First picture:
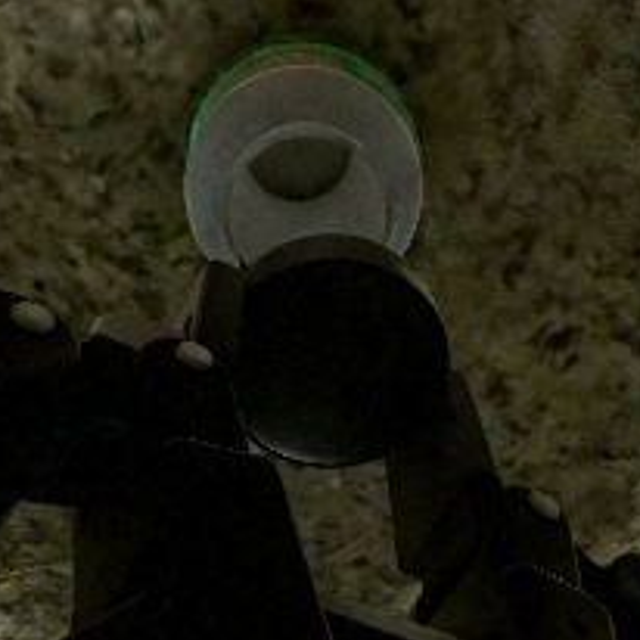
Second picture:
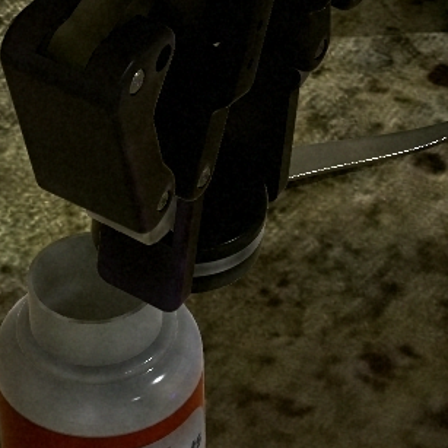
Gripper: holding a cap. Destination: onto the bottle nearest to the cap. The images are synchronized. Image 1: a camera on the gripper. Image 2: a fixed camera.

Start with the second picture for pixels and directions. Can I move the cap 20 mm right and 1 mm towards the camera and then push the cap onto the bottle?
Not yet. That move goes the wrong way. Tilt the cap's rear end 6 degrees left, pivoting on its leading end. Move the cap 20 mm left and 1 mm towards the camera. Then push it straight on.
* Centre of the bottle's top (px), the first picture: (307, 217)
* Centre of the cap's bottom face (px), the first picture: (329, 337)
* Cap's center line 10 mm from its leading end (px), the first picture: (332, 363)
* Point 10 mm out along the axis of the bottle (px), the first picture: (309, 229)
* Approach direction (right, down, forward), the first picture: [-0.05, -0.39, 0.92]
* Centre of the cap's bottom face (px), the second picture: (176, 234)
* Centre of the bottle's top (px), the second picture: (93, 276)
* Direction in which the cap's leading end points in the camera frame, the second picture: [-0.06, 0.72, 0.69]
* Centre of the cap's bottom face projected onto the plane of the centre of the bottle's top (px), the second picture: (177, 269)
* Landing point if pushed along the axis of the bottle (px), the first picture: (326, 318)

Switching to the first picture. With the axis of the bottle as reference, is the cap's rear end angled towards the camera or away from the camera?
Away

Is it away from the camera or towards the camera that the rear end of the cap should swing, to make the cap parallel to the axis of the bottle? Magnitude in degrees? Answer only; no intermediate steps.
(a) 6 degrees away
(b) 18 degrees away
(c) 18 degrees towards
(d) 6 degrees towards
d
